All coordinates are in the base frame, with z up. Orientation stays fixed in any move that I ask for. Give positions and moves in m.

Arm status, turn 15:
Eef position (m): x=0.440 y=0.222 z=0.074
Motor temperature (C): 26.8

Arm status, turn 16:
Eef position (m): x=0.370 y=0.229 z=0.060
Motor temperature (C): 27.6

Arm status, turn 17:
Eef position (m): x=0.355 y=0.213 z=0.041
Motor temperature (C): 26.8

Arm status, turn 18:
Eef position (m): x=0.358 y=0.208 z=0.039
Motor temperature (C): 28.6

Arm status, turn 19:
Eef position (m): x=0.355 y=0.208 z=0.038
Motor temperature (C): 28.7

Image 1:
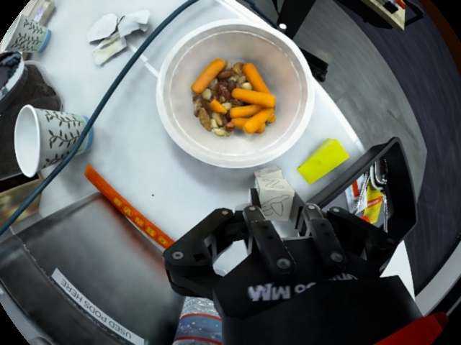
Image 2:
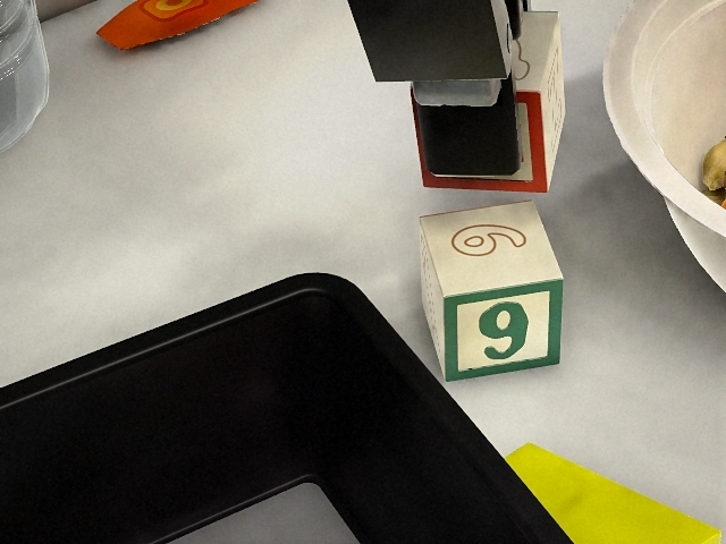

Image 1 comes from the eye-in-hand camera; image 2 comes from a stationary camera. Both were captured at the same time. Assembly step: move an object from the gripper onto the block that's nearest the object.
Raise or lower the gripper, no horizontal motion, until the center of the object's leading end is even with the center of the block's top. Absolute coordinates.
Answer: x=0.355 y=0.208 z=0.013

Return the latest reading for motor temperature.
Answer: 28.7 C
